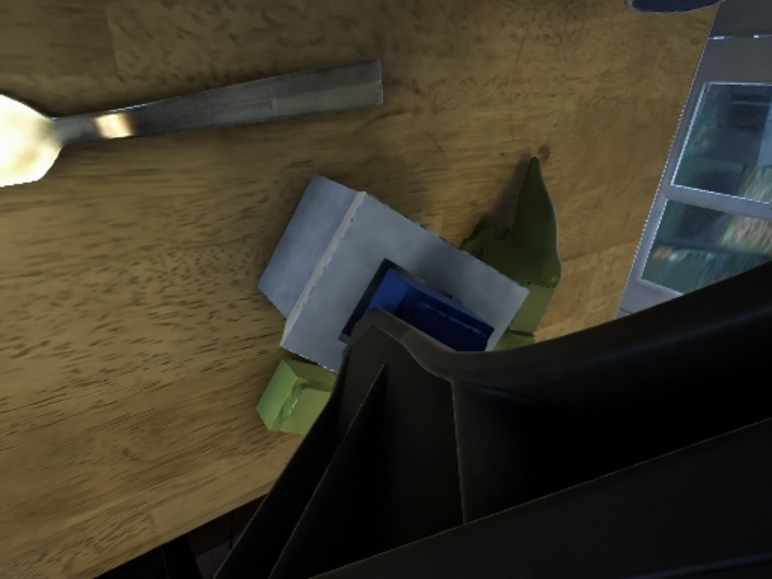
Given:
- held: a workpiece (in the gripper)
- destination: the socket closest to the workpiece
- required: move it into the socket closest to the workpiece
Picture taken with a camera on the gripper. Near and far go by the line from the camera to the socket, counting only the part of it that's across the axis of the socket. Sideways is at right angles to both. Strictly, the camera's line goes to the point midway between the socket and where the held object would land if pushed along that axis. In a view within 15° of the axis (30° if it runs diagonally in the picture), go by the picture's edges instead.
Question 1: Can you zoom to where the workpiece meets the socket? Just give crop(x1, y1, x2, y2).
crop(260, 190, 510, 440)
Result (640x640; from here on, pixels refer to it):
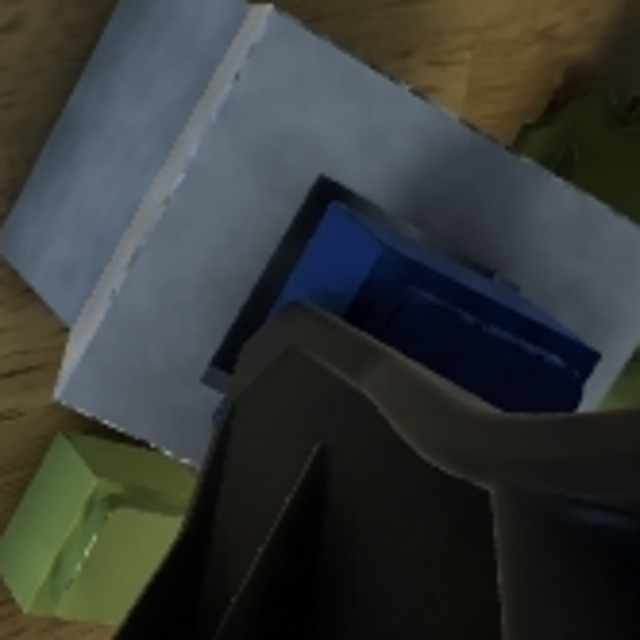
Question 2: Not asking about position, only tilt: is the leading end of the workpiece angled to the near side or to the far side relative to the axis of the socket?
near side
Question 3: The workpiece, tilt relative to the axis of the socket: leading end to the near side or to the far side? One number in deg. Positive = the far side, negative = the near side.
-8
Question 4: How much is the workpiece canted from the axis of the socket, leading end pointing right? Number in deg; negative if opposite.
-4
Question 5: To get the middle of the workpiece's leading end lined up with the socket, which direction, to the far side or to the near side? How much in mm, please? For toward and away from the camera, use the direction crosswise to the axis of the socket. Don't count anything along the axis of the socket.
0.6 mm to the near side
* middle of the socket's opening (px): (362, 333)
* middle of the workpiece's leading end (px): (374, 358)
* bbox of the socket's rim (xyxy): [198, 172, 521, 482]
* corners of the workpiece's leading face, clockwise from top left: (332, 198), (531, 300), (412, 500), (209, 419)
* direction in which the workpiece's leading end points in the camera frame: [-0.27, -0.30, 0.92]
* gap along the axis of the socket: 8.8 mm
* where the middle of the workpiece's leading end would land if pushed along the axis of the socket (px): (362, 338)
